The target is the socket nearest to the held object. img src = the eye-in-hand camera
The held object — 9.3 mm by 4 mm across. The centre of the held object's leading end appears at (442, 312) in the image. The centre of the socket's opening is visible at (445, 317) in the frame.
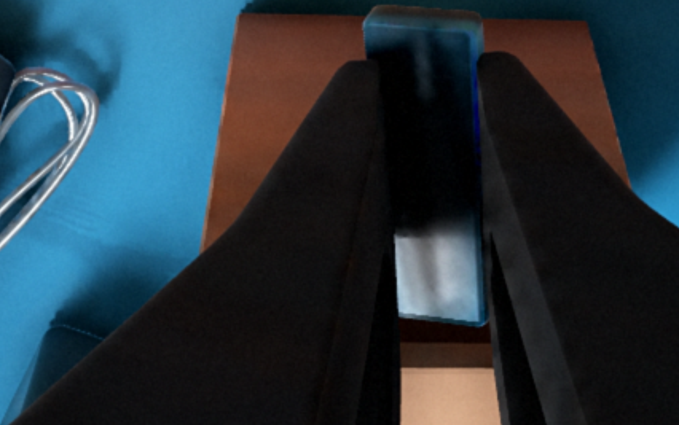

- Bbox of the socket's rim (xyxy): [375, 292, 516, 343]
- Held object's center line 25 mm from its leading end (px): (425, 61)
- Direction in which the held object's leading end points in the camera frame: [0.04, 0.82, 0.57]
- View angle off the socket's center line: 52°
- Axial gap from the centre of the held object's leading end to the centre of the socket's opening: 2.9 mm
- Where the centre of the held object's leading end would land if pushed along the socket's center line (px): (440, 338)
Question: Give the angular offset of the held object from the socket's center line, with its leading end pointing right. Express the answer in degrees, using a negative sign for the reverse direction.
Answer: 5
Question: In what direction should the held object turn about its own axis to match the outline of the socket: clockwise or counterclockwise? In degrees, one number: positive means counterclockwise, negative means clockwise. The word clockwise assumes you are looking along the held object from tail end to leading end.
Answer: 18
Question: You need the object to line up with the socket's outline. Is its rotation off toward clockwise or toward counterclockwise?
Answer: It's off toward clockwise.
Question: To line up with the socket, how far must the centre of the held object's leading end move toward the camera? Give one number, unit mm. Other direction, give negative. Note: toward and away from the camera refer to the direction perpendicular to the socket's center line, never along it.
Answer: -3.0
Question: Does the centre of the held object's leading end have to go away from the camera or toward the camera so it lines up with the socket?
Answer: Away
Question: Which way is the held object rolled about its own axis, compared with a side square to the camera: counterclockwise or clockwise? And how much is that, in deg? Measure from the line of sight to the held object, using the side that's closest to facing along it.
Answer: Clockwise, 18°
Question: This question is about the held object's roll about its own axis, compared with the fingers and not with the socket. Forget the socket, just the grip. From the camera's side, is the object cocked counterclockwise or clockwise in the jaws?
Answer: clockwise
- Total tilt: 5°
